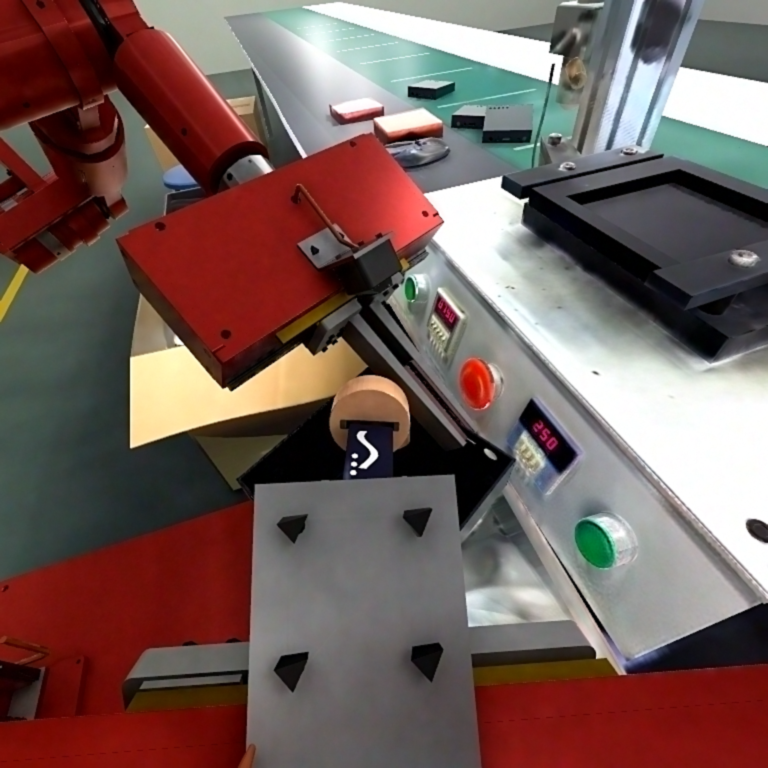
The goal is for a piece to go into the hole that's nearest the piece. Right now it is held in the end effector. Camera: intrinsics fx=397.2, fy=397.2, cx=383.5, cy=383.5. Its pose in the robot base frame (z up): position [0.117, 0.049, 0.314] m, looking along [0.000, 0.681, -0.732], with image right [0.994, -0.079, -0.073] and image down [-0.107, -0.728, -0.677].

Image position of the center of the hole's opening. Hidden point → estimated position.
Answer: (369, 425)
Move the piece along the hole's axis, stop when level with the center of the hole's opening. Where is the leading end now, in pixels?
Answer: (371, 422)
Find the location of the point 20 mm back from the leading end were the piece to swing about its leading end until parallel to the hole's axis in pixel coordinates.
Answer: (369, 448)
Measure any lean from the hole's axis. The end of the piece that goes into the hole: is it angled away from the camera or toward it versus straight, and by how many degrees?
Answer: Toward the camera, 13°
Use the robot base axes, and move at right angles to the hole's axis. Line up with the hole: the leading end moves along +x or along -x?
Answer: -x
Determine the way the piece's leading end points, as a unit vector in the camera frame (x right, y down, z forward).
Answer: [0.01, -0.62, 0.78]
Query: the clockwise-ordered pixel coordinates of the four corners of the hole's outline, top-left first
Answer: (345, 420), (394, 422), (393, 430), (345, 428)
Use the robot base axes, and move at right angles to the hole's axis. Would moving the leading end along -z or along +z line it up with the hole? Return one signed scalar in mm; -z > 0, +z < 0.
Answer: 1.5
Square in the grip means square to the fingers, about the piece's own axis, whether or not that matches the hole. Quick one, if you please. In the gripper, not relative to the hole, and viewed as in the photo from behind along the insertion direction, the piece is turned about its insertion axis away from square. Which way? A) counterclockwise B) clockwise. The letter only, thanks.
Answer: B
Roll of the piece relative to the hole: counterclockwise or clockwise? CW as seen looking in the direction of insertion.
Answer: clockwise
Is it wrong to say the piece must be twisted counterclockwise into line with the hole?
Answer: No
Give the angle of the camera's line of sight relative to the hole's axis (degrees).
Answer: 31
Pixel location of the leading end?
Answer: (371, 426)
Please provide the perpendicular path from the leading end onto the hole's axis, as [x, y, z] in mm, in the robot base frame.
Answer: [-1.1, -0.6, -1.5]
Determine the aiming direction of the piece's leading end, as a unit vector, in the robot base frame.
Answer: [0.08, 0.99, -0.15]
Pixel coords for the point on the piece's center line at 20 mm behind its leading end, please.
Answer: (369, 455)
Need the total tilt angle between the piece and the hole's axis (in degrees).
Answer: 13
